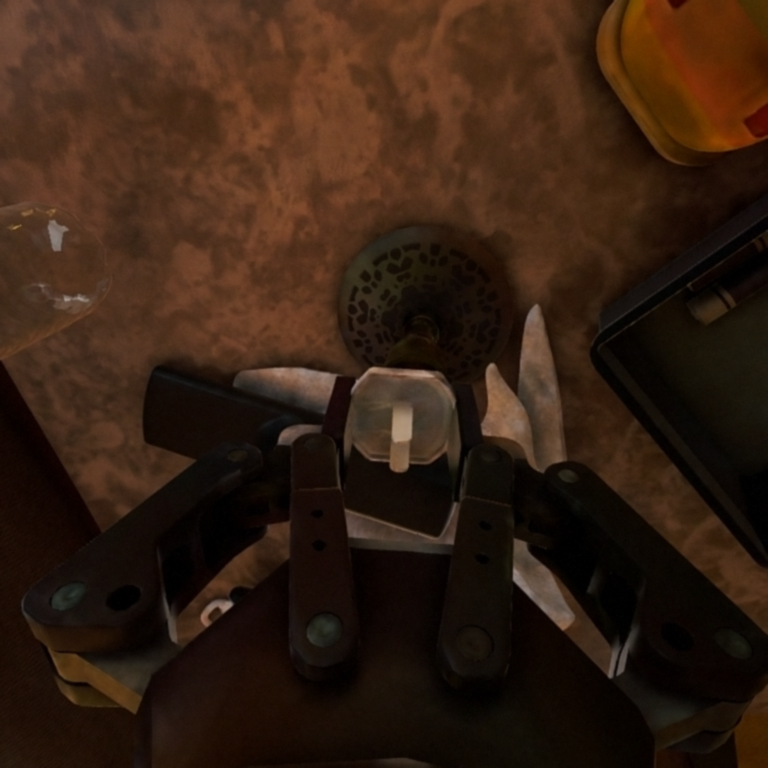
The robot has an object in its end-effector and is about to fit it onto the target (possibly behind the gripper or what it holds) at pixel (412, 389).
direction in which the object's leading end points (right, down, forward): [0.06, -0.63, 0.77]

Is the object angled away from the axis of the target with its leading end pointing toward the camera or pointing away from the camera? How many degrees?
toward, 12°

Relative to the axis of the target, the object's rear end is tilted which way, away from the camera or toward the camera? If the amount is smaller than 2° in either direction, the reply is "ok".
away
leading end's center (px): (402, 415)
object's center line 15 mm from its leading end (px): (400, 447)

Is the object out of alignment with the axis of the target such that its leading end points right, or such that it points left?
left

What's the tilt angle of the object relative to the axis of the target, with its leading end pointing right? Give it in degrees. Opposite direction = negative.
-5
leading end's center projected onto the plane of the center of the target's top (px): (409, 374)
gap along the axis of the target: 31 mm

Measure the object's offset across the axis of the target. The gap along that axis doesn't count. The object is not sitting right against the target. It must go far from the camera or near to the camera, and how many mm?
Far from the camera, by 6 mm.

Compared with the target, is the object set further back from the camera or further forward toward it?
Further forward
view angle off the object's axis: 43°
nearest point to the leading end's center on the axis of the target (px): (406, 432)
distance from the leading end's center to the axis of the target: 7 mm
